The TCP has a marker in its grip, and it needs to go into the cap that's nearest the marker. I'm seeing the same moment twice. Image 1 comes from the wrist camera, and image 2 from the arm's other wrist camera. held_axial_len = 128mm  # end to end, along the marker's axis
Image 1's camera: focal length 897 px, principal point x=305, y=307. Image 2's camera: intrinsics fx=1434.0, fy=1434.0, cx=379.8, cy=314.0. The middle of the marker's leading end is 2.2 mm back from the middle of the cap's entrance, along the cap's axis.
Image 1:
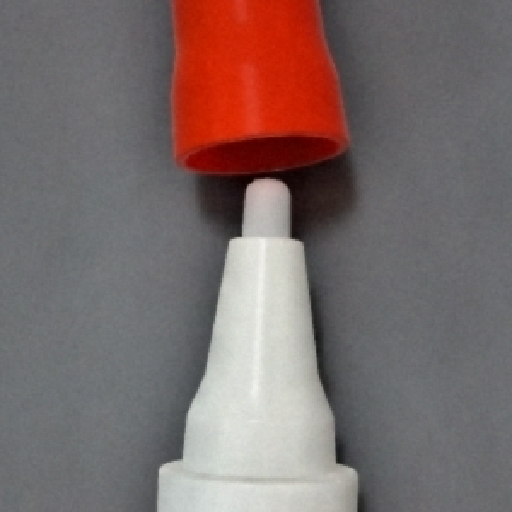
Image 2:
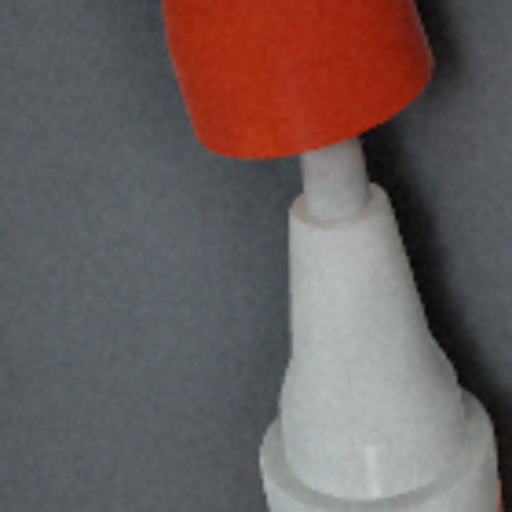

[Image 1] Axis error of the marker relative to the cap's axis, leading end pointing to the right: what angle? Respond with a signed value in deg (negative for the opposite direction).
+8

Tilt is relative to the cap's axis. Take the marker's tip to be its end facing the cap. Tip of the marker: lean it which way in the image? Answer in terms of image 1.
Left

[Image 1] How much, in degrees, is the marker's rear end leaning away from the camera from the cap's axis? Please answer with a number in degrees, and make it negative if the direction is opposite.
-1
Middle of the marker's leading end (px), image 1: x=268, y=180
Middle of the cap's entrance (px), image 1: x=262, y=155
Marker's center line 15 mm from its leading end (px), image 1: x=262, y=363
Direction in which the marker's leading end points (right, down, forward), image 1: [0.03, -1.00, 0.05]
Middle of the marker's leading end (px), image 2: x=327, y=128
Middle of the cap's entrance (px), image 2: x=313, y=94
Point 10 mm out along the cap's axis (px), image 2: x=359, y=238
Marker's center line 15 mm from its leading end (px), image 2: x=359, y=337
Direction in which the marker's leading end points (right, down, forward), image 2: [-0.12, -0.83, -0.55]
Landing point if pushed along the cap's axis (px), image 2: x=316, y=95
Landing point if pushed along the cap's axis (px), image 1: x=265, y=154

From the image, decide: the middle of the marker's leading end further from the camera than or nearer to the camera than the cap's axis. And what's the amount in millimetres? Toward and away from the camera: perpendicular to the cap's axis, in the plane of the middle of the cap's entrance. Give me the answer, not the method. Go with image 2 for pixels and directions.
Nearer, 0.3 mm

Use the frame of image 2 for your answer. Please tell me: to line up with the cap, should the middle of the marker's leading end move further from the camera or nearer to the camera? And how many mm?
Further, 0.3 mm
